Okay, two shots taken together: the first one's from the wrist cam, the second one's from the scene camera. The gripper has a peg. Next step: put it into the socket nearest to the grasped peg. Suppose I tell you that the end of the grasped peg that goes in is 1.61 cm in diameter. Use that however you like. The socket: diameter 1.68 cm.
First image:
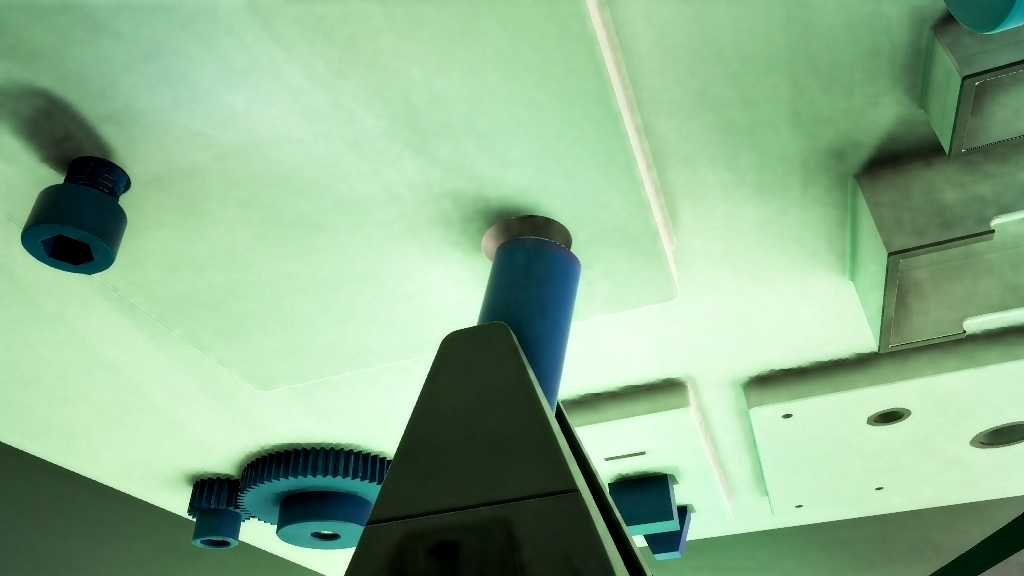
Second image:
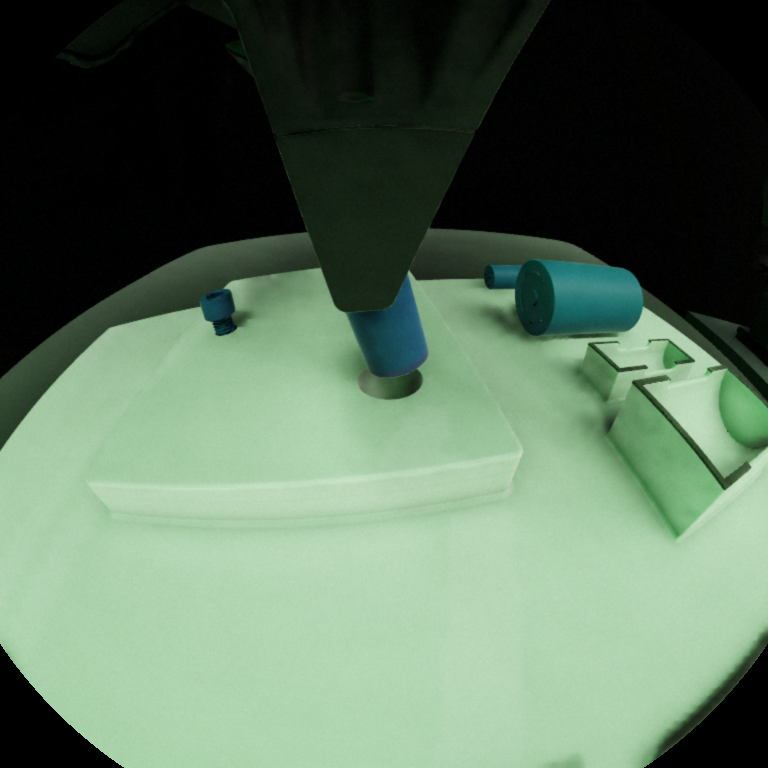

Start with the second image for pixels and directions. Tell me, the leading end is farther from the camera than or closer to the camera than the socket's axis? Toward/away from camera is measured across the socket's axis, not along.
farther
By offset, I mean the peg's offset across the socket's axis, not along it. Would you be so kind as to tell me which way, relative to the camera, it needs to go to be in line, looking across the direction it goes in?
Toward the camera
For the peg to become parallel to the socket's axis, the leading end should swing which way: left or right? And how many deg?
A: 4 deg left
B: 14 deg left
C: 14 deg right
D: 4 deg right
B
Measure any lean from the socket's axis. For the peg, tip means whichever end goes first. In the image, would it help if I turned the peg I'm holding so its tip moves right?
No
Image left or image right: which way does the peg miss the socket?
Image right
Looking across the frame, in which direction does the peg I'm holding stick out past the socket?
To the right.
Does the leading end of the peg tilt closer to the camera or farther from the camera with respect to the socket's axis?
farther
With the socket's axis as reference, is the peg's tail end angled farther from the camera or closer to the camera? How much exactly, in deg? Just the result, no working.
closer, 2 deg
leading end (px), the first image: (538, 260)
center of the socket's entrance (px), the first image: (526, 244)
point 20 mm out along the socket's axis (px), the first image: (532, 335)
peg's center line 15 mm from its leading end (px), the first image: (522, 333)
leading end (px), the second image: (398, 358)
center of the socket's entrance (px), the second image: (390, 378)
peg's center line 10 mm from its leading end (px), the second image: (387, 325)
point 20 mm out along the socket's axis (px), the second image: (387, 306)
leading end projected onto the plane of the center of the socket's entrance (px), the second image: (398, 375)
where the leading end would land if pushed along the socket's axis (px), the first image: (536, 238)
